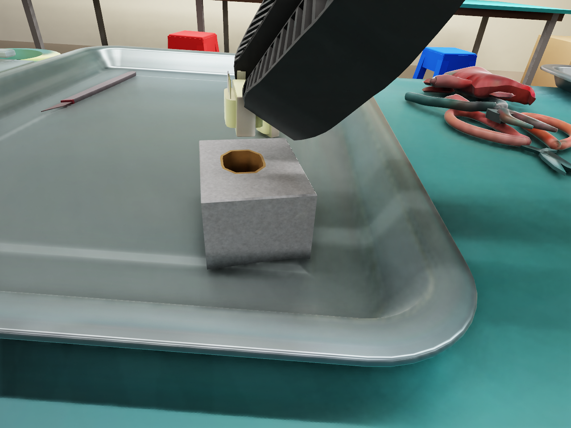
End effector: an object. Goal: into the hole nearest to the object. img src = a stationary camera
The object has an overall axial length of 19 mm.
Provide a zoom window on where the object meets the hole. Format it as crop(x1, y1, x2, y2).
crop(200, 60, 350, 210)
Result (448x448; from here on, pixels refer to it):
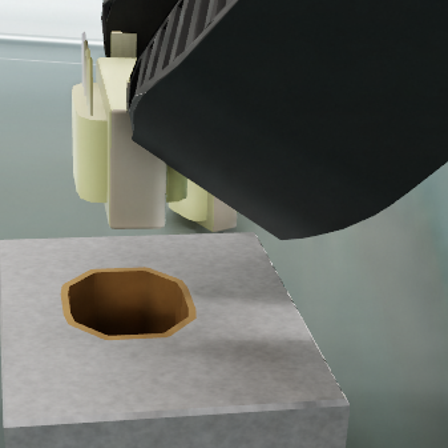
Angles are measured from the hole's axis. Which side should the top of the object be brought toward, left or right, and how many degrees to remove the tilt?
Left, 2°
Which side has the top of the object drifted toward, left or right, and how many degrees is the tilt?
Right, 2°
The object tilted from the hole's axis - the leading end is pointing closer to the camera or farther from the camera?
Farther
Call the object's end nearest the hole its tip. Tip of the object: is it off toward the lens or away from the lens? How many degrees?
Away from the lens, 5°
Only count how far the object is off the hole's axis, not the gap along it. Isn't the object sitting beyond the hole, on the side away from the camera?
No
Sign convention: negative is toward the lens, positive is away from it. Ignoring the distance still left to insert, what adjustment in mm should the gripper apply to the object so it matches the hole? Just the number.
2
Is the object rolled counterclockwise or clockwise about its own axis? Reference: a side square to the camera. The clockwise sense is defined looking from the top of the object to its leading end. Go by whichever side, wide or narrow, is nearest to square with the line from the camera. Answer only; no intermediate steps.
Counterclockwise
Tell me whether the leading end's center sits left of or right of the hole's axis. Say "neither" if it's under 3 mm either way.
neither
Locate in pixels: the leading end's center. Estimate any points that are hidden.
[129, 198]
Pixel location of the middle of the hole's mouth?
[127, 301]
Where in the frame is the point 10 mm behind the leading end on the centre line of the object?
[130, 120]
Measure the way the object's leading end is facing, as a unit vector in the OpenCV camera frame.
[-0.09, 0.79, 0.61]
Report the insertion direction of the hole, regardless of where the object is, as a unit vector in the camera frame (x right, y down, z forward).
[-0.05, 0.84, 0.55]
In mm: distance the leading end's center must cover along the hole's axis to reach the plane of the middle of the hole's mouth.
15 mm
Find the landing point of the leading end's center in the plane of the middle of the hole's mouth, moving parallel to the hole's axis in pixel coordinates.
[130, 306]
